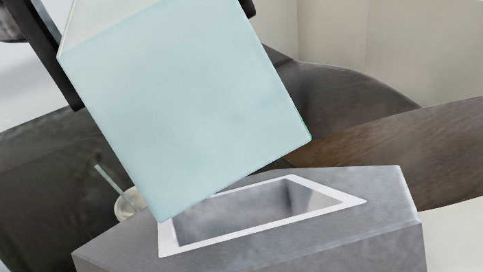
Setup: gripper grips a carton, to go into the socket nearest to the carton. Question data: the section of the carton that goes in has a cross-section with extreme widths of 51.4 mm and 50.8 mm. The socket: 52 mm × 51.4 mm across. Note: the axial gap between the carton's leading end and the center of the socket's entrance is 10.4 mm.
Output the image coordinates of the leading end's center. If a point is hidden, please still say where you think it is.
(226, 180)
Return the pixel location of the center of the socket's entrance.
(241, 206)
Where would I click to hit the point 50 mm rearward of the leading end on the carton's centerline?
(152, 49)
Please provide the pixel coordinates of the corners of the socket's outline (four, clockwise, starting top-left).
(167, 209), (285, 178), (345, 202), (175, 248)
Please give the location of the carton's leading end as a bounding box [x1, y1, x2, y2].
[160, 139, 314, 228]
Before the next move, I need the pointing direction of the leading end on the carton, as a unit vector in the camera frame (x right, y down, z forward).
[0.50, 0.86, 0.11]
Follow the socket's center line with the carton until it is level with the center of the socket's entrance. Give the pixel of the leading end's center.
(232, 208)
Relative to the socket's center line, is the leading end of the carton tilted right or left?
right
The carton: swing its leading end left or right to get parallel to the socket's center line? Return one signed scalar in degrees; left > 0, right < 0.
17
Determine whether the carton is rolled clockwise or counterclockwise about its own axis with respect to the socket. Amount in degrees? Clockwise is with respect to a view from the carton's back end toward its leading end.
clockwise, 1 deg
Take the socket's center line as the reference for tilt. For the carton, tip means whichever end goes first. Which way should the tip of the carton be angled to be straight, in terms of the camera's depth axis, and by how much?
Away from the camera, 5°
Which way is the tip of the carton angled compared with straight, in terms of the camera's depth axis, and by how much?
Toward the camera, 5°
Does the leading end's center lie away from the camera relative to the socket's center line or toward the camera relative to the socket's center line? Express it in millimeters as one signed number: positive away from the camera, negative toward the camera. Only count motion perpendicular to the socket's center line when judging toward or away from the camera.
0
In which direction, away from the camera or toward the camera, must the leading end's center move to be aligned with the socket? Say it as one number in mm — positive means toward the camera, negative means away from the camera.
0
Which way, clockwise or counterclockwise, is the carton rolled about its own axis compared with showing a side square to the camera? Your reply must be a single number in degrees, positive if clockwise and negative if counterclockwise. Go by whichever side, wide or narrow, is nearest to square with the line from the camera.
-5
